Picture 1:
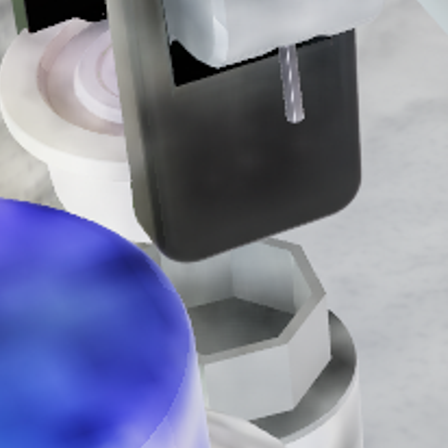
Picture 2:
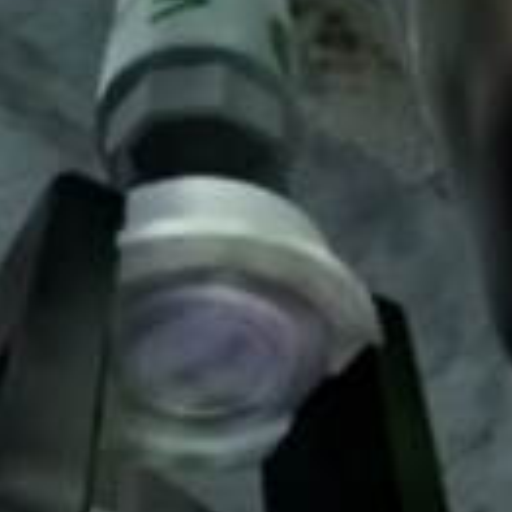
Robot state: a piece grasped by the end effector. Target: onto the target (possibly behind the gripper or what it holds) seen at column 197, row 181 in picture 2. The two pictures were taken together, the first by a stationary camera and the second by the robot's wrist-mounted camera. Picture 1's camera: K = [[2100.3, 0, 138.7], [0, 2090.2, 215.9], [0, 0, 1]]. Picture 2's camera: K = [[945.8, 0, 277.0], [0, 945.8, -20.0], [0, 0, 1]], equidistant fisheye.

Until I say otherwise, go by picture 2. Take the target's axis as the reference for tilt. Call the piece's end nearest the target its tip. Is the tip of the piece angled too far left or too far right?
Too far left
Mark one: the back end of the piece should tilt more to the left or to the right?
left
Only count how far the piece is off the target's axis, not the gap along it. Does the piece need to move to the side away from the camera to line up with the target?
Yes
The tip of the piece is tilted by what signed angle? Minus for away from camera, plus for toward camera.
-4°
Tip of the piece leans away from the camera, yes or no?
Yes
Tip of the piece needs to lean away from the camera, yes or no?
No
